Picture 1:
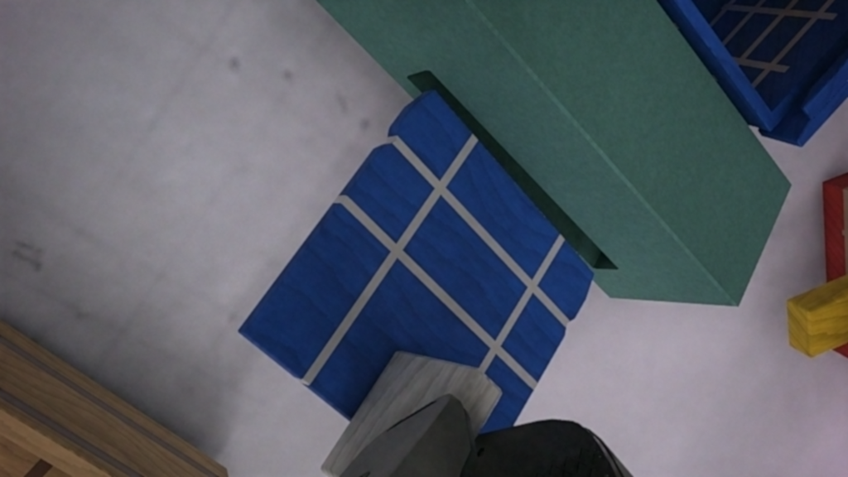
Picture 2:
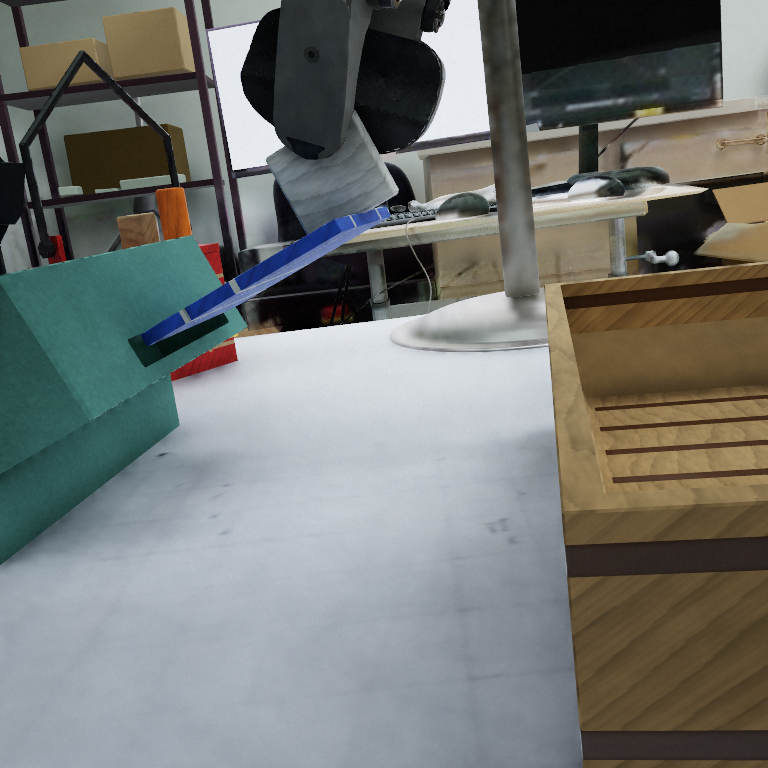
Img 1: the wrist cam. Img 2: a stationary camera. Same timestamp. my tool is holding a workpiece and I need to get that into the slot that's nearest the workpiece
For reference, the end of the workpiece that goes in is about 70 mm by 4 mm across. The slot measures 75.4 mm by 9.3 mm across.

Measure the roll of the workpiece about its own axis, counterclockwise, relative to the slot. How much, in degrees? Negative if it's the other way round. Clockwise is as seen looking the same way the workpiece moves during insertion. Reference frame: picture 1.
-1

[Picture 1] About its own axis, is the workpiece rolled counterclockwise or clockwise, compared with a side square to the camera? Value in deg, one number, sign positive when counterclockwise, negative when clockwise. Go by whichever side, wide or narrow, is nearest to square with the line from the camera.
-32

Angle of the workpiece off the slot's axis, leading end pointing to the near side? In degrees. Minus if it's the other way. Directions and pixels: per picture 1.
-1

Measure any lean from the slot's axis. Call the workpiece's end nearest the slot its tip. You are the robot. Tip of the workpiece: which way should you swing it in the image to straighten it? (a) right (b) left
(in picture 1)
b

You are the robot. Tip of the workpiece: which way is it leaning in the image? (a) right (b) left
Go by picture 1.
a

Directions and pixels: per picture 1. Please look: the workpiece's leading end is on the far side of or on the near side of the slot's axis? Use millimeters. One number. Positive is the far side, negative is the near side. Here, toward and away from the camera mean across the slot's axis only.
-1.7

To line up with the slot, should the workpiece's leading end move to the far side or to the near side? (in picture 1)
far side
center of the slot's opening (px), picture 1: [519, 179]
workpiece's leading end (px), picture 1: [515, 188]
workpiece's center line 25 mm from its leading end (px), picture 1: [462, 270]
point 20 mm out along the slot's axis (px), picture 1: [481, 244]
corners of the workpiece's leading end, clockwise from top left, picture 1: [423, 89], [433, 87], [596, 274], [585, 273]
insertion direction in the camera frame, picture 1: [0.49, -0.80, 0.34]
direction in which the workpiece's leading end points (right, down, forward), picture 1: [0.53, -0.77, 0.36]
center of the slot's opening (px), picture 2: [184, 329]
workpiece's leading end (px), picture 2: [190, 320]
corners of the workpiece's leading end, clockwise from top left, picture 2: [138, 335], [225, 299], [230, 309], [145, 347]
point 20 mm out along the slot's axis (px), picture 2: [234, 300]
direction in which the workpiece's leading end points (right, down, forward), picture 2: [-0.85, 0.44, 0.29]
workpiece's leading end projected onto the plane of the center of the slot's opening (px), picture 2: [181, 326]
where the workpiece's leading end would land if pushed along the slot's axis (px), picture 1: [522, 177]
